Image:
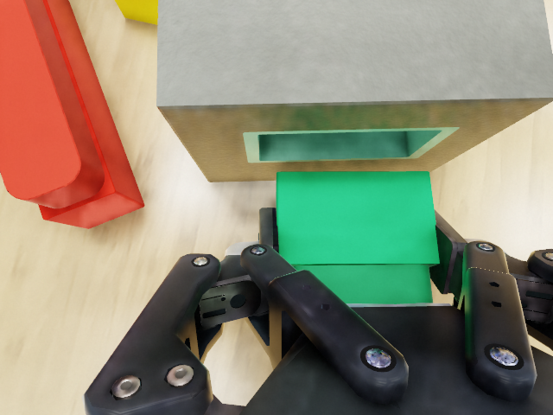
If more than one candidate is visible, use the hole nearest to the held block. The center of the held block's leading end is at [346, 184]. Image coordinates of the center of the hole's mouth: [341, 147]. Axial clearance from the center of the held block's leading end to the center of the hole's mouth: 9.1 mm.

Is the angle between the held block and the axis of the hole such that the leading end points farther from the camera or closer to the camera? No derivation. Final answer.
farther

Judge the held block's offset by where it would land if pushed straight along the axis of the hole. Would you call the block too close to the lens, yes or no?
No

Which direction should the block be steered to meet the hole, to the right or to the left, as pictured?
It should be steered to the left.

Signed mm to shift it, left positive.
0.8 mm

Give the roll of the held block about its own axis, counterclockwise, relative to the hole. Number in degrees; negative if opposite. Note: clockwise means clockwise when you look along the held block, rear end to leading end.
1
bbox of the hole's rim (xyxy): [257, 130, 443, 161]
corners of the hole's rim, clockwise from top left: [257, 134], [443, 130], [408, 157], [259, 161]
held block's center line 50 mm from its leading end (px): [353, 298]
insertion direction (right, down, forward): [-0.03, -0.99, 0.16]
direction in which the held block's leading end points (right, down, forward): [-0.01, -0.96, 0.28]
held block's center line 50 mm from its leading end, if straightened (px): [353, 298]
